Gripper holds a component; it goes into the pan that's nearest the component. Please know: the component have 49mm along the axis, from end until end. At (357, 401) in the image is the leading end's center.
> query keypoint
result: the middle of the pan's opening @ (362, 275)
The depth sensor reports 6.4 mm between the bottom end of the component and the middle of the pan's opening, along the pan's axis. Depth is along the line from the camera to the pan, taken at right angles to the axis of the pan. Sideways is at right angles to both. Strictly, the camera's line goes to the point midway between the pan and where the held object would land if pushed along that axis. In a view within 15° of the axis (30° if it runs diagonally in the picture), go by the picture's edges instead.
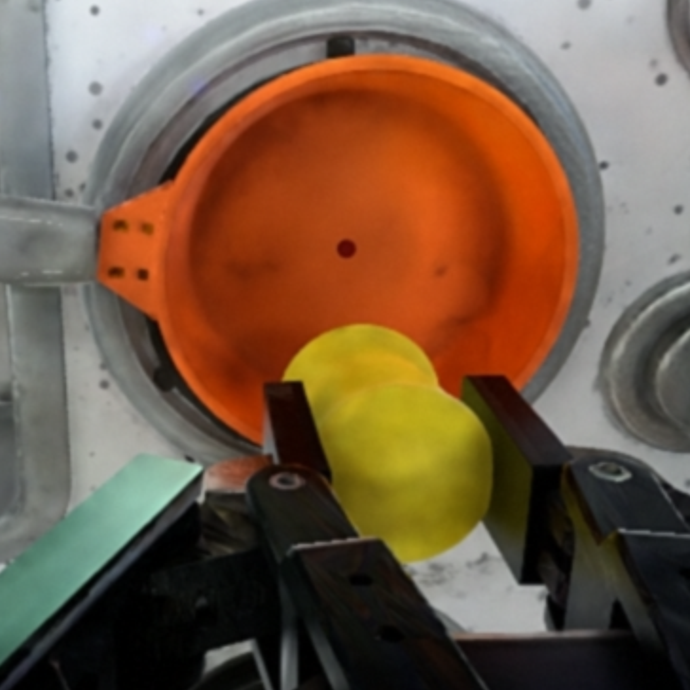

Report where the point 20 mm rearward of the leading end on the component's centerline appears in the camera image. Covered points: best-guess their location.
(376, 434)

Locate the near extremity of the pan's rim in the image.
(266, 100)

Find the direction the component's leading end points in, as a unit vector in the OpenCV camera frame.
[0.04, -0.27, 0.96]

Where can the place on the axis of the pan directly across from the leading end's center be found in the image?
(368, 283)

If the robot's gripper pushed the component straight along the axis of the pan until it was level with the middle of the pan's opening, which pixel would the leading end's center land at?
(352, 390)

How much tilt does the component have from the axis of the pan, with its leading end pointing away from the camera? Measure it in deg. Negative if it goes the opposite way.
+4

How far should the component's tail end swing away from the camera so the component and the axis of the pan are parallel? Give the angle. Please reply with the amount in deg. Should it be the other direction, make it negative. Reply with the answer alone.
+4

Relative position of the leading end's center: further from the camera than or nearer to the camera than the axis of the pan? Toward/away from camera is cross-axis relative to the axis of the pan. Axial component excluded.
further

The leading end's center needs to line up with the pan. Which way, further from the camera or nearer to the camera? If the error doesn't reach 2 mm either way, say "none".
nearer
